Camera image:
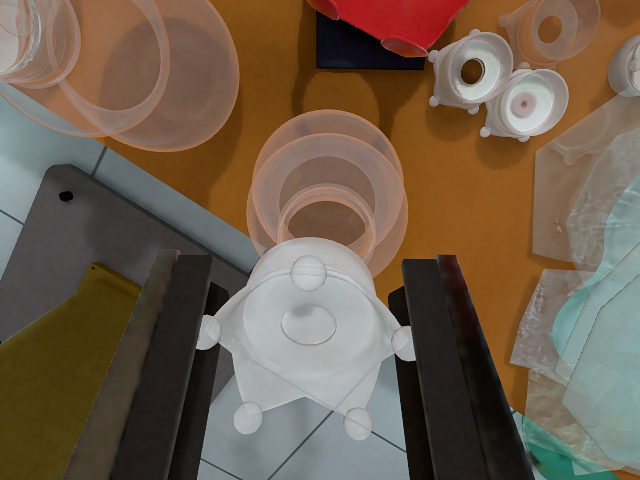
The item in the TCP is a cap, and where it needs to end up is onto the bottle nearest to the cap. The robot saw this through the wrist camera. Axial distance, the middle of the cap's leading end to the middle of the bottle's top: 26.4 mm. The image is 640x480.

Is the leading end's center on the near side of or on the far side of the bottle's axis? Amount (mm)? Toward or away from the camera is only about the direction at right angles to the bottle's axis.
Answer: Far side, 8 mm

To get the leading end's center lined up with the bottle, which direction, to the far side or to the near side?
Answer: Near side

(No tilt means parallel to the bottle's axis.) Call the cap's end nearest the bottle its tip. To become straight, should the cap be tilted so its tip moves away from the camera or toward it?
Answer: It should be tilted so its tip moves away from the camera.
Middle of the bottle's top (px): (325, 242)
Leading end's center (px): (311, 294)
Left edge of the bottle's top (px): (276, 239)
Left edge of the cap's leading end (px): (248, 289)
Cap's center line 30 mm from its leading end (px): (304, 367)
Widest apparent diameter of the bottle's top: 98 px
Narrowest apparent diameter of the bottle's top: 90 px
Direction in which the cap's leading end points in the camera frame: [0.03, -0.41, 0.91]
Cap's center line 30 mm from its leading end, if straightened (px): (304, 358)
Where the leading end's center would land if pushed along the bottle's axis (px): (314, 260)
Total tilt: 5°
